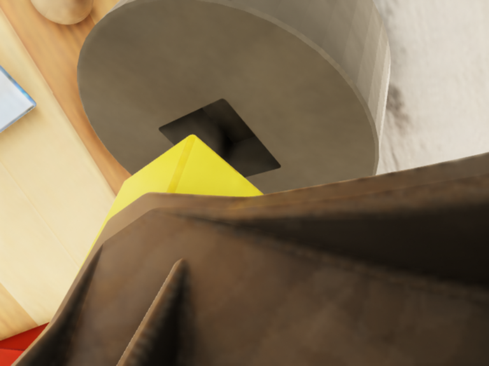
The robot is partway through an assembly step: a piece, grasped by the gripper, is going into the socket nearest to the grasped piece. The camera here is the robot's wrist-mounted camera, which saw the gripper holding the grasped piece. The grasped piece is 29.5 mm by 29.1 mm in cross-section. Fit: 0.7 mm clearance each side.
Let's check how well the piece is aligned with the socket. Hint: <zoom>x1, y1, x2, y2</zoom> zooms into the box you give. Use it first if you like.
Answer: <zoom>50, 0, 350, 300</zoom>
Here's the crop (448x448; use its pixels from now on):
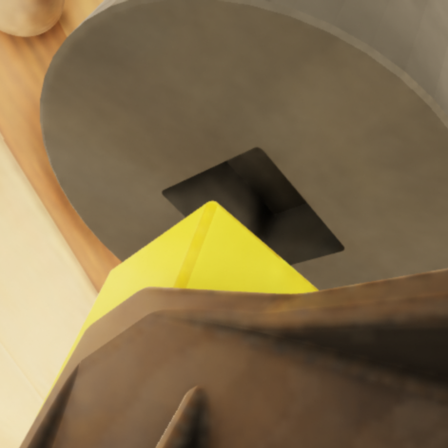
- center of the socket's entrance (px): (251, 220)
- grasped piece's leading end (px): (220, 284)
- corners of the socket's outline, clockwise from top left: (159, 191), (259, 145), (347, 250), (246, 276)
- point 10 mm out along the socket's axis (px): (235, 254)
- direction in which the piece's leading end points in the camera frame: [0.16, -0.73, 0.67]
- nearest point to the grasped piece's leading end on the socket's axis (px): (208, 310)
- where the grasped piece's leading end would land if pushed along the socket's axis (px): (265, 191)
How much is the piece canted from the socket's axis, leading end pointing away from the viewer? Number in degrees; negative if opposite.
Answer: 7.5
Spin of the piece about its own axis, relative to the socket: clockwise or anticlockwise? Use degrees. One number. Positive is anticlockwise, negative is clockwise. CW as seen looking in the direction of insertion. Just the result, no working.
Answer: 6.1
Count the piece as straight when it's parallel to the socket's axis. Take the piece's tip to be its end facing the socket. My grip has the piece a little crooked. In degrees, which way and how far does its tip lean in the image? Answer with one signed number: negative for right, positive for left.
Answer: 5.5°
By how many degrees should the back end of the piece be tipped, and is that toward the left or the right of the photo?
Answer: 5.5°, toward the left.
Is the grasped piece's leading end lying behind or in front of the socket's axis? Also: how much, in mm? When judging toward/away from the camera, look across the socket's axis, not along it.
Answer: in front, 10.5 mm
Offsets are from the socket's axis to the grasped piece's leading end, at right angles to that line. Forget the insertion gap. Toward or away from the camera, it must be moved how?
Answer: Away from the camera
